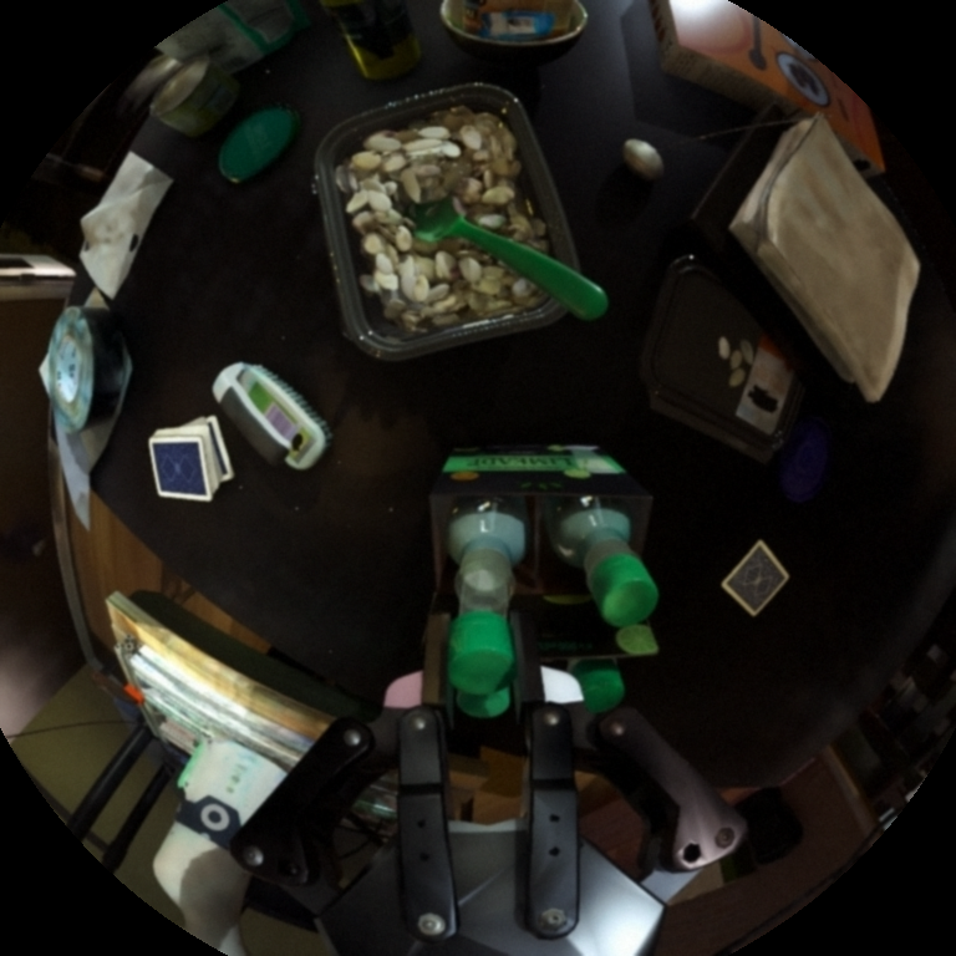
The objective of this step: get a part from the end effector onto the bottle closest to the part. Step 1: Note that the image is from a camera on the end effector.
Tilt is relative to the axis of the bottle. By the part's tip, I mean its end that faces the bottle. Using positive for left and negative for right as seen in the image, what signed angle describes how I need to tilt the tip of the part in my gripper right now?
-5°

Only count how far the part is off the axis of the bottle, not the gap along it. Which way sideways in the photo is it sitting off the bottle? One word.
left

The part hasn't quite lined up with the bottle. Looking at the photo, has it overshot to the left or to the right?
It has overshot to the left.

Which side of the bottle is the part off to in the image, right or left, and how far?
Left, 1 mm

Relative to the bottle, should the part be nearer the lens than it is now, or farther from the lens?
Nearer

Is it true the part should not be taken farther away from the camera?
Yes

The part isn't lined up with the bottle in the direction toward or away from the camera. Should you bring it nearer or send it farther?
Nearer
